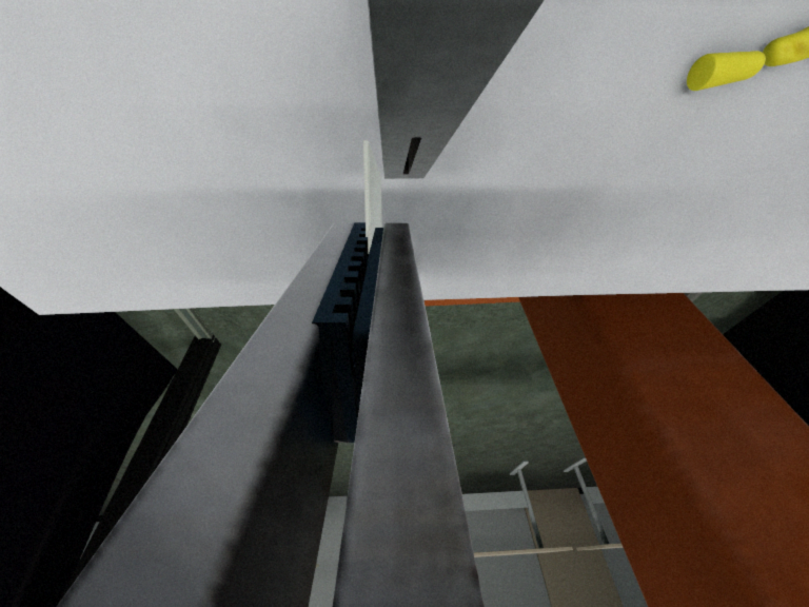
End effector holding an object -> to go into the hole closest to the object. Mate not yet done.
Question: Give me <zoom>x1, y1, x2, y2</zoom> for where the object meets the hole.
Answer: <zoom>270, 90, 450, 270</zoom>
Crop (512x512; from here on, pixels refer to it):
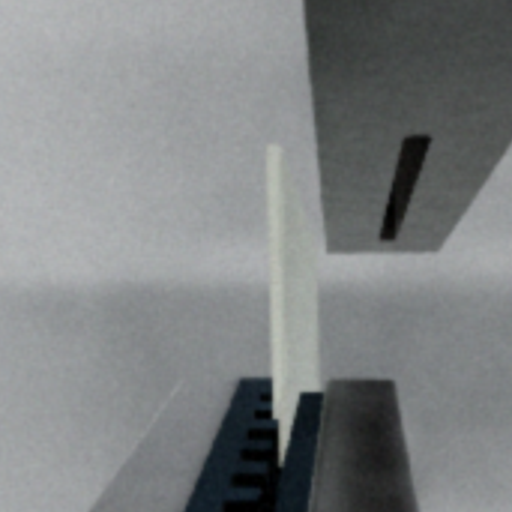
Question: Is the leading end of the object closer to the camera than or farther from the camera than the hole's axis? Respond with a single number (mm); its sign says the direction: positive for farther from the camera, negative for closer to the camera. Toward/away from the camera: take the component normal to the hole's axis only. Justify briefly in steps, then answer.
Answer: Leading end at (297, 204), hole at (398, 201)
Gap along the axis ≈ 0.9 mm
Pushed straight in, it lands at (297, 193)
Its miss has a component of 8.5 px closer to the camera
Scale that way ≈ 2.51 px/mm
Offset = 8.5 / 2.51 = 3.4 mm
=> -3.4
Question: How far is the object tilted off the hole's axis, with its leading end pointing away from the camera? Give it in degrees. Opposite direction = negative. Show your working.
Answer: If it were straight, the object would be seen about 78° from end-on
It's seen about 80° from end-on
Its rear end leans 80 - 78 = 2° farther from the camera, so its leading end points closer to the camera
=> -2
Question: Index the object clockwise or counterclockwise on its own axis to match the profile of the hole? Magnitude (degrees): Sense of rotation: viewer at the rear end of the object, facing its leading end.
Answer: Clockwise, 2°
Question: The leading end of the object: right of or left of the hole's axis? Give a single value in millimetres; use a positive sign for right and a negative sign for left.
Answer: -9.3
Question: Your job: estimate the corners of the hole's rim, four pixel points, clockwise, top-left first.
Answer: (404, 135), (432, 135), (395, 240), (378, 241)
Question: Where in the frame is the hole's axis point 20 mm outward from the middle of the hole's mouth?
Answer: (400, 419)
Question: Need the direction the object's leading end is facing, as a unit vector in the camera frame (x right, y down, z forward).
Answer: [0.01, -0.96, -0.26]
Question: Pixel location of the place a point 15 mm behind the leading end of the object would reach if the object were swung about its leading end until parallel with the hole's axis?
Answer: (303, 377)
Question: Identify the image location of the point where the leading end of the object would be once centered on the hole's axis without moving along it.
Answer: (398, 211)
